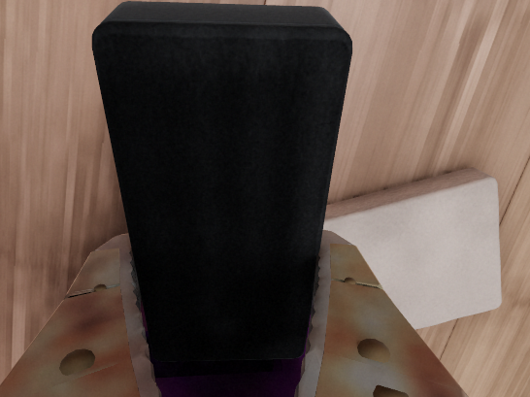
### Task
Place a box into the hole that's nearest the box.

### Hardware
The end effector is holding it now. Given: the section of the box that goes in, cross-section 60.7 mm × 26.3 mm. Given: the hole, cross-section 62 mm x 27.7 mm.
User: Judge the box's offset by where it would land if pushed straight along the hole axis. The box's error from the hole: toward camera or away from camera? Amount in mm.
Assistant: Away from camera, 2 mm.
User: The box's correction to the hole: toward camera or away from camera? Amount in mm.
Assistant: Toward camera, 2 mm.
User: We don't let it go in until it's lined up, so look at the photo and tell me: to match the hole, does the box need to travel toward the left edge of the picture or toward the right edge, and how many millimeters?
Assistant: Toward the left edge, 10 mm
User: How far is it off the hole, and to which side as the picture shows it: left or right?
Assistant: 10 mm to the right
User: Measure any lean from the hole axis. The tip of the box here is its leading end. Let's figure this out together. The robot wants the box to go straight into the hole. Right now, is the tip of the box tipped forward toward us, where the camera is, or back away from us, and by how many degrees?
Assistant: Back away from us, 16 degrees.
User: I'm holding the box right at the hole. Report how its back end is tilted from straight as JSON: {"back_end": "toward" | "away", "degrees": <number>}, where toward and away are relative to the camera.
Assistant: {"back_end": "toward", "degrees": 16}
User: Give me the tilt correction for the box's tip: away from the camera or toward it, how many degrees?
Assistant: Toward the camera, 16°
